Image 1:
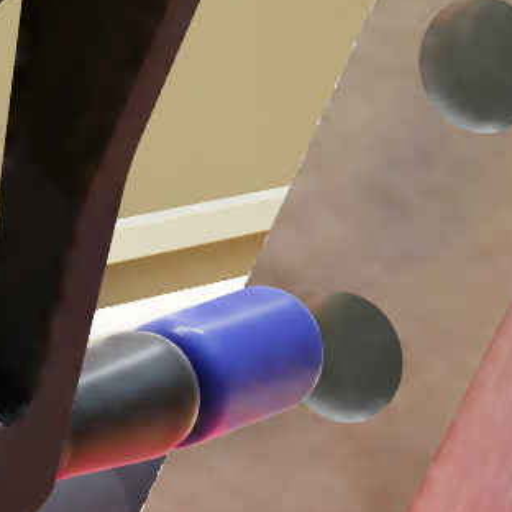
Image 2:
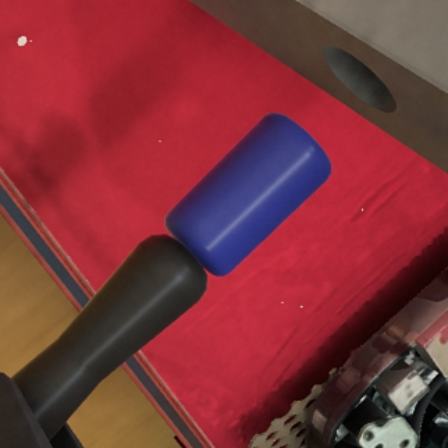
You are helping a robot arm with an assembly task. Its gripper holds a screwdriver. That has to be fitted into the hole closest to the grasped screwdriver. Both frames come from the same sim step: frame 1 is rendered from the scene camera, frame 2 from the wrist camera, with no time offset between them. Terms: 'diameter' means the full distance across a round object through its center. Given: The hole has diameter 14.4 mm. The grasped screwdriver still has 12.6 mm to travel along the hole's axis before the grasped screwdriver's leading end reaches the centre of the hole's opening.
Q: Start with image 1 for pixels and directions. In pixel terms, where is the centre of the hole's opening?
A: (342, 357)
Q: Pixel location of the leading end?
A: (273, 346)
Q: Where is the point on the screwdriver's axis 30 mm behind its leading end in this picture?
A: (127, 399)
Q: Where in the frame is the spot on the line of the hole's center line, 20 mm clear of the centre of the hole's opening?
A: (257, 390)
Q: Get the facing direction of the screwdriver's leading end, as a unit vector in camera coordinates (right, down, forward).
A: [0.48, -0.15, 0.86]
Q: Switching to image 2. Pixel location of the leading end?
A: (303, 138)
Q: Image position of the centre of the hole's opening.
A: (359, 79)
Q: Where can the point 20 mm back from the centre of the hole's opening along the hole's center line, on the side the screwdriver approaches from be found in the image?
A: (264, 177)
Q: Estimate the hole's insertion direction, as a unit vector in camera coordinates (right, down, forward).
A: [0.68, -0.72, -0.14]
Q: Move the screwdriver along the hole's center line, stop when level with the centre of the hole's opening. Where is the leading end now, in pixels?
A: (365, 75)
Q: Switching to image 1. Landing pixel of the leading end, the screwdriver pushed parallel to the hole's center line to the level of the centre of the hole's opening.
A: (326, 326)
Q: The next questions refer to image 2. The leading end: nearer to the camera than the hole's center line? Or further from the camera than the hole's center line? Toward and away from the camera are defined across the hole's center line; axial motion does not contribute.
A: Nearer
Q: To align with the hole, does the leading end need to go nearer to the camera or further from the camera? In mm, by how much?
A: Further, 3.8 mm
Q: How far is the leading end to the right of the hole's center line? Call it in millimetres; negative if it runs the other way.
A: 0.3
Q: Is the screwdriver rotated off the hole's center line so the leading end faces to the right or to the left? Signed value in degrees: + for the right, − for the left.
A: 1
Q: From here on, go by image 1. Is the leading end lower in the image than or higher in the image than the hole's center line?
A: Higher
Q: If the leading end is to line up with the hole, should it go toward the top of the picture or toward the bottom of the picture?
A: Down
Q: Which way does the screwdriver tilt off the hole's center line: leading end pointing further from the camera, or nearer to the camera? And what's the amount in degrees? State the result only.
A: Nearer, 1°
